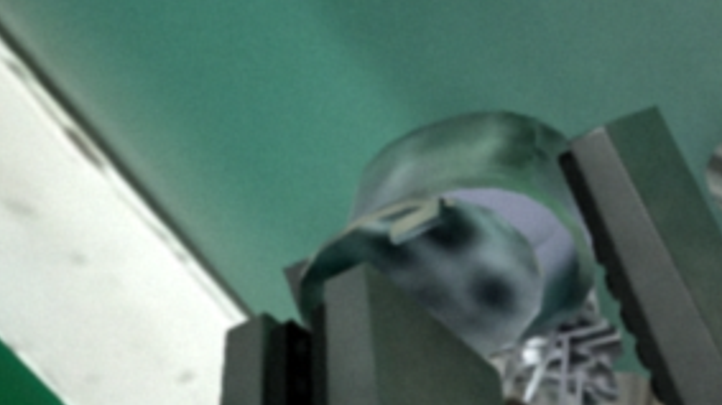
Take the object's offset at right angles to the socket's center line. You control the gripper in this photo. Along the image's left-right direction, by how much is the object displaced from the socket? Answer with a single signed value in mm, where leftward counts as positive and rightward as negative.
+4.2 mm
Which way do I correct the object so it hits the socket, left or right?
right
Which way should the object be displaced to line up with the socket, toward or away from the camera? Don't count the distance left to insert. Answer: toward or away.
away
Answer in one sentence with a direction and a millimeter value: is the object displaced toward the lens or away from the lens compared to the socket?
It is displaced 7.7 mm toward the lens.
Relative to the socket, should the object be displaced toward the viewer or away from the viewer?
Away from the viewer
